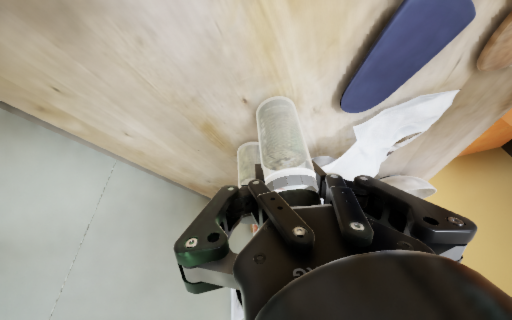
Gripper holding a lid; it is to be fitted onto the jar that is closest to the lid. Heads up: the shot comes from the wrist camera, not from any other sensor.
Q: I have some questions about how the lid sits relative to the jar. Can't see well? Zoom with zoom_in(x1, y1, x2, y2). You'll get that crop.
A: zoom_in(230, 160, 330, 260)
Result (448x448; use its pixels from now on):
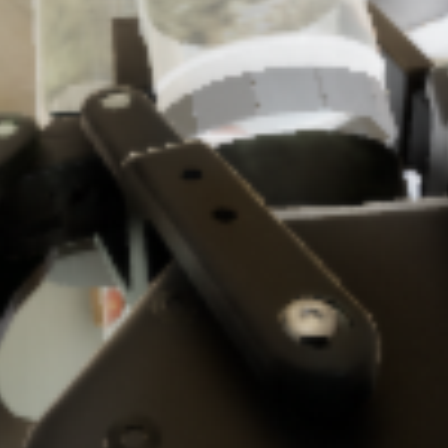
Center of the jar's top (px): [276, 157]
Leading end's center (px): [270, 187]
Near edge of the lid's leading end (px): [257, 133]
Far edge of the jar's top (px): [282, 191]
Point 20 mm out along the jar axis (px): [299, 265]
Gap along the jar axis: 3.1 mm
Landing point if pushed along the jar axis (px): [266, 172]
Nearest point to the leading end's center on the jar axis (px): [280, 173]
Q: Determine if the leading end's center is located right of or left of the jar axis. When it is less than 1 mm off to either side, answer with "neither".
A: Left
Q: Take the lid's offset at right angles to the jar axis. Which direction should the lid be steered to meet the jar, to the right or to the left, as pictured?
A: It should be steered to the right.
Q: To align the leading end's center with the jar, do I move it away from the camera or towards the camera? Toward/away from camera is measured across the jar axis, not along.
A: Towards
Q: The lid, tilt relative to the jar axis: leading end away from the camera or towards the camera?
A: Away
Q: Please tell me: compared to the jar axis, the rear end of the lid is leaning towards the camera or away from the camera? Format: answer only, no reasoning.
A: Towards
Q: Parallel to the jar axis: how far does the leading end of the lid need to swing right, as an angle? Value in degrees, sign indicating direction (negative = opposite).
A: 0
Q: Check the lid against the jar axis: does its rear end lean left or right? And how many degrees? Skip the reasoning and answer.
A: 0 degrees
